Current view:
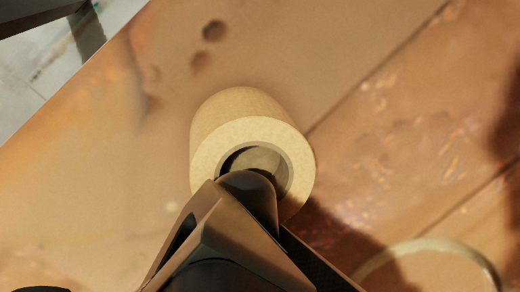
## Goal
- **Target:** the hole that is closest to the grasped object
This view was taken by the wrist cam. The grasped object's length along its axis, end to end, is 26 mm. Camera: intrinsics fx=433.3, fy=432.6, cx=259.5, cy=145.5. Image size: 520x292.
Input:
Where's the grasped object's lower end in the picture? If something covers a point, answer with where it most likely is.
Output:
x=241, y=197

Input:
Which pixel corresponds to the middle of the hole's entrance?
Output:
x=254, y=177

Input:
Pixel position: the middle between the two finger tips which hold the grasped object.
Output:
x=234, y=217

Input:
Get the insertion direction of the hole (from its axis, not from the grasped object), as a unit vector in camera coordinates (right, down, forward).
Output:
[-0.15, -0.37, 0.92]

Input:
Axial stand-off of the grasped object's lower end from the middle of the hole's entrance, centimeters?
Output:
0.27 cm

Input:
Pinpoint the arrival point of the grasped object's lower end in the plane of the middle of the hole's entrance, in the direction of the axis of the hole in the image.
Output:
x=240, y=193

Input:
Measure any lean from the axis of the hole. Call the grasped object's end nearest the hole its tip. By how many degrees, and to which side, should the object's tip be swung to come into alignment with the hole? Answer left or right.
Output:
7 degrees, left

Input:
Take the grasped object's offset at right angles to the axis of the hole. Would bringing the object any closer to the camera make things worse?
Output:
No

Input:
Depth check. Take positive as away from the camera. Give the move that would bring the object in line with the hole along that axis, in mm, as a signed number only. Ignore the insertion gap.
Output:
-4.4

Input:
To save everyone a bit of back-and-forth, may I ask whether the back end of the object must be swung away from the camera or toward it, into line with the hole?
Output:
Toward

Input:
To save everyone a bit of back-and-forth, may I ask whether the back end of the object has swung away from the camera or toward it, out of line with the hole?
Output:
Away

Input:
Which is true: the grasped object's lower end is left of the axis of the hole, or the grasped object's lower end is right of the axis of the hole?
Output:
Left

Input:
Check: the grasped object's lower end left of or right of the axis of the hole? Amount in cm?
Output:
Left, 0.57 cm
